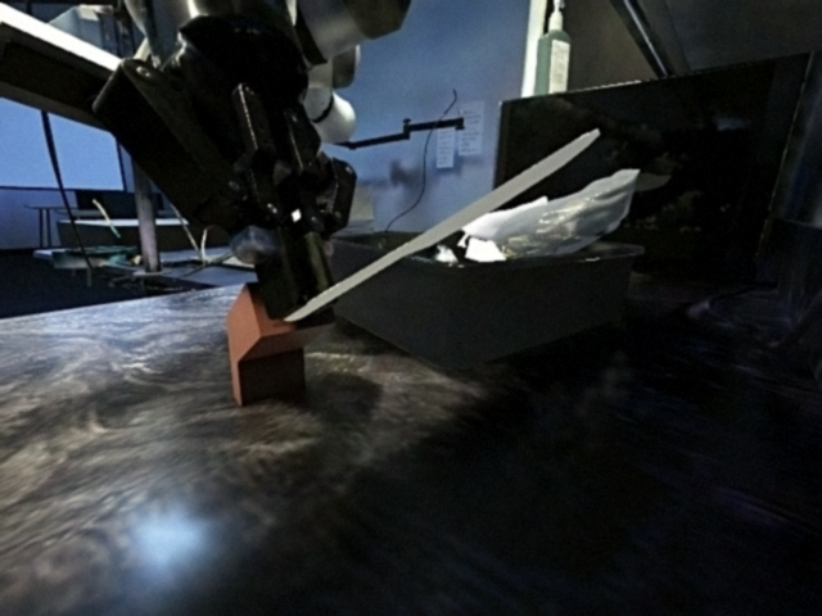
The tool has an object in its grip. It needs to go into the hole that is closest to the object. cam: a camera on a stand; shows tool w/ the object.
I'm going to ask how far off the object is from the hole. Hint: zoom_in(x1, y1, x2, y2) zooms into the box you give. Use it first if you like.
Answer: zoom_in(240, 250, 370, 380)
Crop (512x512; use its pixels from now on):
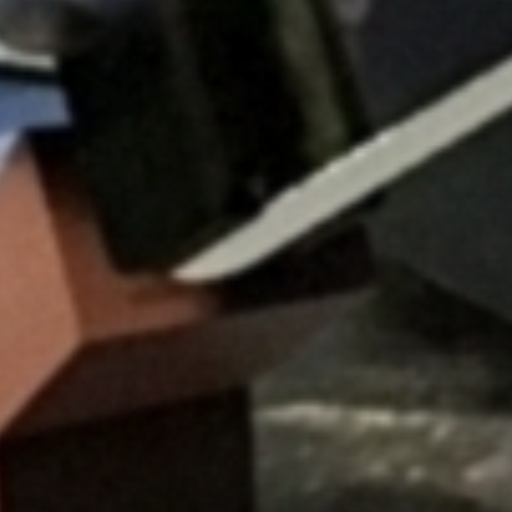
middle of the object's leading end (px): (190, 274)
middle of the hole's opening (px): (179, 289)
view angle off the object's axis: 47 degrees
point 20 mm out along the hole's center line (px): (231, 238)
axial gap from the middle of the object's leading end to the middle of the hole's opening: 5.8 mm
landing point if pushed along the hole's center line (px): (175, 288)
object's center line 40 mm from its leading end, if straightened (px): (309, 155)
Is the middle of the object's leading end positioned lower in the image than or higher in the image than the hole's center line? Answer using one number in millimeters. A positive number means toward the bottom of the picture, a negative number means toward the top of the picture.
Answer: 0.0
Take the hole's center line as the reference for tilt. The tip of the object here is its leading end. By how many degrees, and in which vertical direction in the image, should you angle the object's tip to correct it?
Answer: 11° up
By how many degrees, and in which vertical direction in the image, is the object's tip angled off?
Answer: 11° down
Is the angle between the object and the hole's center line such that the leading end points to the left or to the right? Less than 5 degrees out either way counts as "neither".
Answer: left
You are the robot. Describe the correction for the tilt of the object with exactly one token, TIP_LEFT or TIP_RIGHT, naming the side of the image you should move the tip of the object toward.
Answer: TIP_RIGHT
